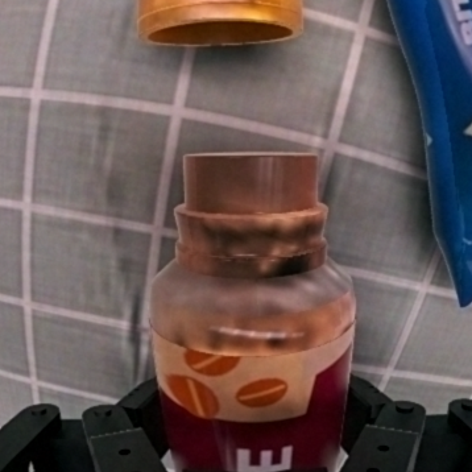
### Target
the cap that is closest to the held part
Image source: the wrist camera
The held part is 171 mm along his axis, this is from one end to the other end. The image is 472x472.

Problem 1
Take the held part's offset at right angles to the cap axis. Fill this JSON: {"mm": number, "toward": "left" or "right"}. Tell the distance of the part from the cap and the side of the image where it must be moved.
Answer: {"mm": 6.7, "toward": "left"}
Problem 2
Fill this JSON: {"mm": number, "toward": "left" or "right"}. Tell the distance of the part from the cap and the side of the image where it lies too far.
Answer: {"mm": 6.7, "toward": "right"}
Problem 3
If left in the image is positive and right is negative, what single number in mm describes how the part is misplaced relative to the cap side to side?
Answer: -6.7 mm
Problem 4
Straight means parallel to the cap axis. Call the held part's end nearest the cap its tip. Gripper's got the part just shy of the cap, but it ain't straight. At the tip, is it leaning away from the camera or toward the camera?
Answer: Away
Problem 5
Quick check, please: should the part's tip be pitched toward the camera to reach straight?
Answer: Yes
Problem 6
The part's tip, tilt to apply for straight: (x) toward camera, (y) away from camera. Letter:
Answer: x
